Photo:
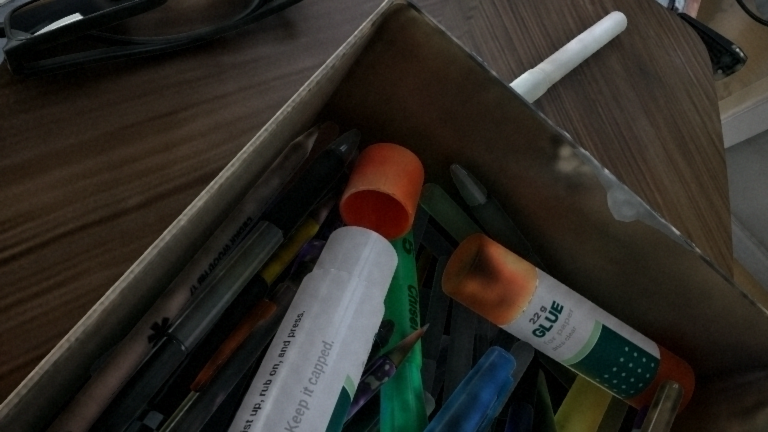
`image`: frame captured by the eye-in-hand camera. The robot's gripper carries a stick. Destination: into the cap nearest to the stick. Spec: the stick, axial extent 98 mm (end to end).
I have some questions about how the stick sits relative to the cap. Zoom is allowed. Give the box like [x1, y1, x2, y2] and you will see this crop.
[130, 22, 540, 432]
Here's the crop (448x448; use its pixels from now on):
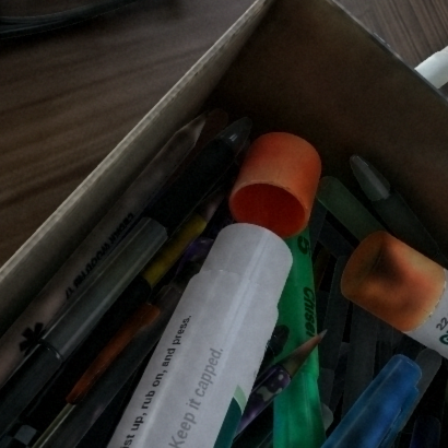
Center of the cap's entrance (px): (268, 211)
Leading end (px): (254, 251)
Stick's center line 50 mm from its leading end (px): (191, 398)
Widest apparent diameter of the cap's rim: 76 px
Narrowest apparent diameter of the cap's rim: 51 px
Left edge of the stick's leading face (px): (217, 237)
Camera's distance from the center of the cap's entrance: 22.9 cm
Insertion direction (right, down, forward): [0.22, -0.70, 0.68]
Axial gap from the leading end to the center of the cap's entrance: 22.1 mm
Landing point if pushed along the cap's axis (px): (271, 199)
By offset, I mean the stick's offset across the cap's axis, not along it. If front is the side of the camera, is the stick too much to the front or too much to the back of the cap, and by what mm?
Too much to the front, 5.4 mm.
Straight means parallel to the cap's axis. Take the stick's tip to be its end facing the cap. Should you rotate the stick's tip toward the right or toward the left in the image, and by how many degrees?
Toward the left, 4°
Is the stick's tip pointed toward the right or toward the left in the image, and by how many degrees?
Toward the right, 4°
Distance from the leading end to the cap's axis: 5.4 mm
